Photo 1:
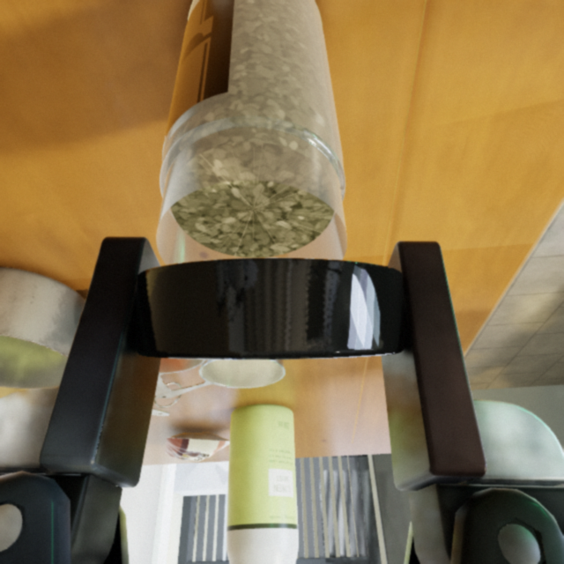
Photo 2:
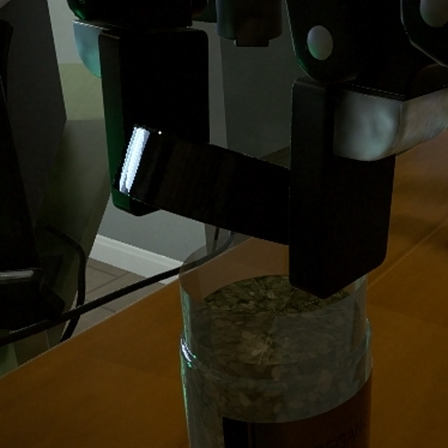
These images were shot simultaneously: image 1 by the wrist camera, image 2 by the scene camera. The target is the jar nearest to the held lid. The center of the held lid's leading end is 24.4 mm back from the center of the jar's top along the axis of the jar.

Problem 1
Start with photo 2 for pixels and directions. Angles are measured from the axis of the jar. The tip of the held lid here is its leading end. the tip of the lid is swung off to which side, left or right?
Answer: left

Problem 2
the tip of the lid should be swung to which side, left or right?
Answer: right
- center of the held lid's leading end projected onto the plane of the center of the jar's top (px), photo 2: [238, 324]
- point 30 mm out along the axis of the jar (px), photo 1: [252, 328]

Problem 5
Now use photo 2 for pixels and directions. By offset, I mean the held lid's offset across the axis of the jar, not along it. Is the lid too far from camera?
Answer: No

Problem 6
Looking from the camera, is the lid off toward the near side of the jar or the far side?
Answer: Near side
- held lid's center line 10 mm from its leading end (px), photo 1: [271, 336]
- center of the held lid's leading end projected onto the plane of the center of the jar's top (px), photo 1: [269, 182]
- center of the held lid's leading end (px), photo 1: [271, 279]

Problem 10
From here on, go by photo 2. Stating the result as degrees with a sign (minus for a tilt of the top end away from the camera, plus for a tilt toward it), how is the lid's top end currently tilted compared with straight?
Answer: -18.7°
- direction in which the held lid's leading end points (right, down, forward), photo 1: [-0.01, -0.99, 0.12]
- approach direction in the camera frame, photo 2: [-0.03, 0.91, 0.41]
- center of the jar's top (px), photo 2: [276, 314]
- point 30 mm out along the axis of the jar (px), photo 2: [272, 186]
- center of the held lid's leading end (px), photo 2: [231, 219]
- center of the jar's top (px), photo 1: [253, 208]

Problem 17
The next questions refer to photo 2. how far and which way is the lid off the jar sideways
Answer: 8.4 mm left

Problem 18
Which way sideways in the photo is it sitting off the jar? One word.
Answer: left
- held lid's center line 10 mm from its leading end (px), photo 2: [245, 170]
